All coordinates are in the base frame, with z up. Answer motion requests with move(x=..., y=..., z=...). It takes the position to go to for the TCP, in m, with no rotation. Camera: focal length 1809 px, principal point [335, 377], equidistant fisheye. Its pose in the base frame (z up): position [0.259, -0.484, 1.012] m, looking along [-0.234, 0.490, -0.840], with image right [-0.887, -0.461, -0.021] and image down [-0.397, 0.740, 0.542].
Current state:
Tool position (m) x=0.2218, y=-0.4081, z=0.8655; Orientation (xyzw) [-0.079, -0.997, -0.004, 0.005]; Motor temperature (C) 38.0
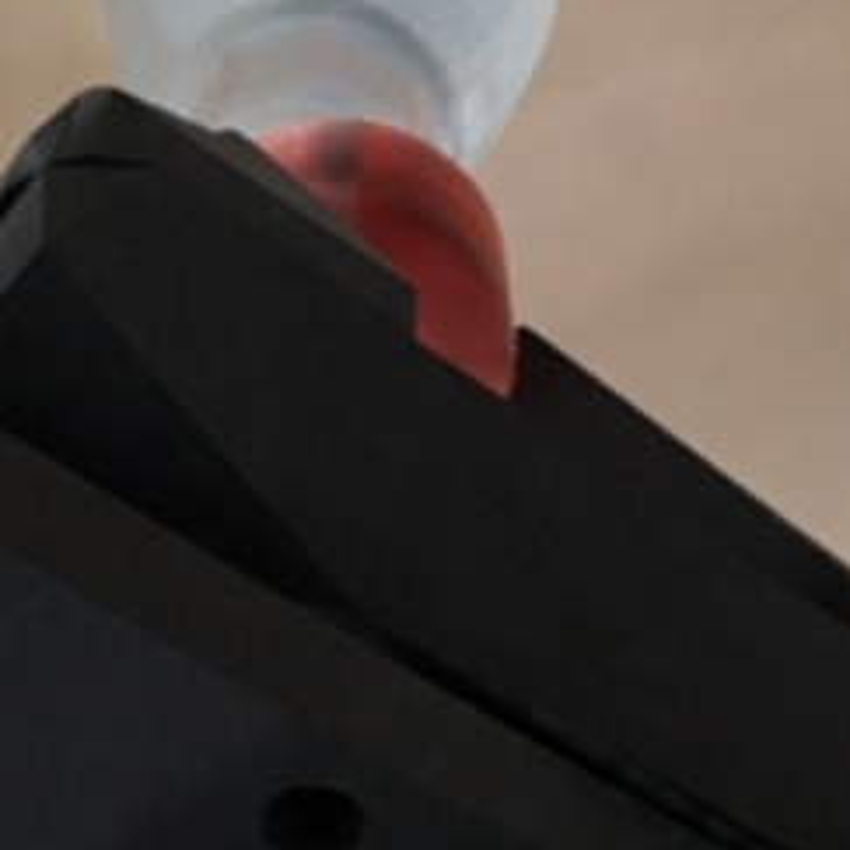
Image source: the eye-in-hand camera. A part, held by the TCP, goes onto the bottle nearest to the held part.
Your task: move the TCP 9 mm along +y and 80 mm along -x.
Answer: move(x=0.1418, y=-0.3991, z=0.8655)
